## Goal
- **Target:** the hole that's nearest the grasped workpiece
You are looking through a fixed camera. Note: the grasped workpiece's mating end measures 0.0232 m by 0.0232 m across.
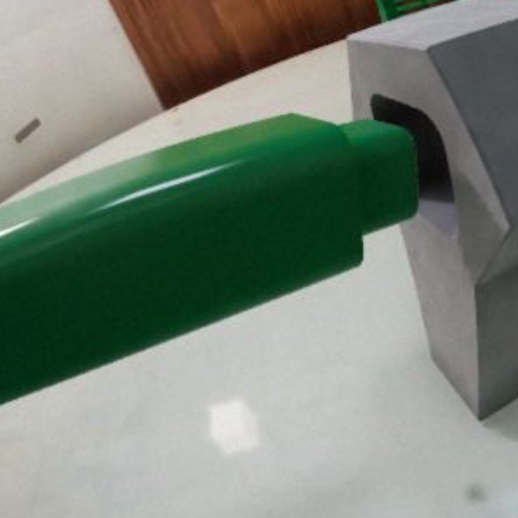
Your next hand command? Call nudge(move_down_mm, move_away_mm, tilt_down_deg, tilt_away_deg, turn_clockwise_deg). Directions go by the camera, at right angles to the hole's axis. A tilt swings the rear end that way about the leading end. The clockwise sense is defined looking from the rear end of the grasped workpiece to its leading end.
nudge(1.3, 5.9, 7, 14, 2)
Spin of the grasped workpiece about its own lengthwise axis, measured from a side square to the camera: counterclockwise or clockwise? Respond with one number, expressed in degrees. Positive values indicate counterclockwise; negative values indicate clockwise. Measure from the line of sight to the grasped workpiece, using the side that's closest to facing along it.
-23
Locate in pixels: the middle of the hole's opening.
(413, 163)
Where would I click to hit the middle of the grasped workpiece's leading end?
(390, 166)
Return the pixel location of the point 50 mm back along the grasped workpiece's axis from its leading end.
(100, 262)
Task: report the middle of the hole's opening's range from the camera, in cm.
8.7 cm
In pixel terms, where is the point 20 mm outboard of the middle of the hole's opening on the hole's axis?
(320, 207)
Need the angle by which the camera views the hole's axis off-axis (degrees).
67°
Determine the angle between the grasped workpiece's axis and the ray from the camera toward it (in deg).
56°
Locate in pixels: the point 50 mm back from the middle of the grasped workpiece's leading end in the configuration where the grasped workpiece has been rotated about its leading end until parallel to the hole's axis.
(131, 296)
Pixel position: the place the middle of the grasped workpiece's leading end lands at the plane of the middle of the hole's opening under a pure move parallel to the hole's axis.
(421, 152)
